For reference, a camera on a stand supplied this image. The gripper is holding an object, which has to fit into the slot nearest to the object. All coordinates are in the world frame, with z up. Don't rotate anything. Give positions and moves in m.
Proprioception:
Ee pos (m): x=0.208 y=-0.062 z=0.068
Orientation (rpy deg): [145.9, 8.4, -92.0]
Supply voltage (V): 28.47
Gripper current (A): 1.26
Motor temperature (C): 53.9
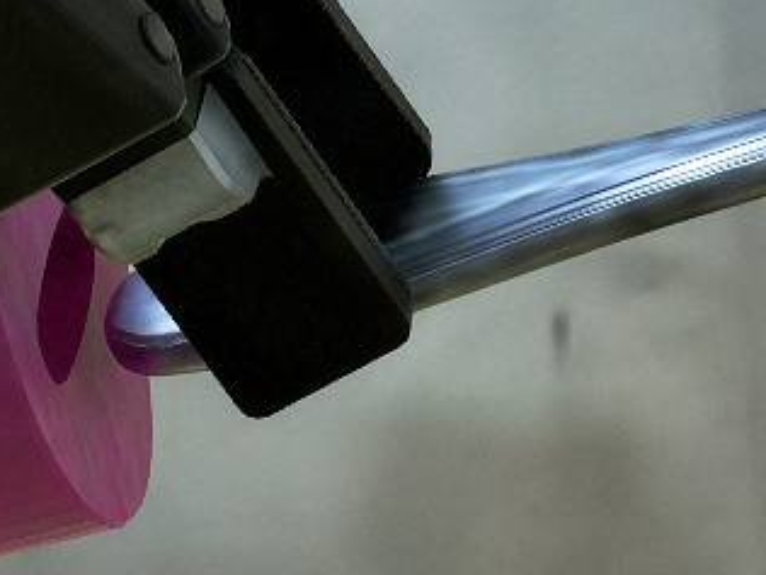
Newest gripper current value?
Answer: 1.26 A

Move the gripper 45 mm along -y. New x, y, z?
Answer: x=0.208 y=-0.107 z=0.068
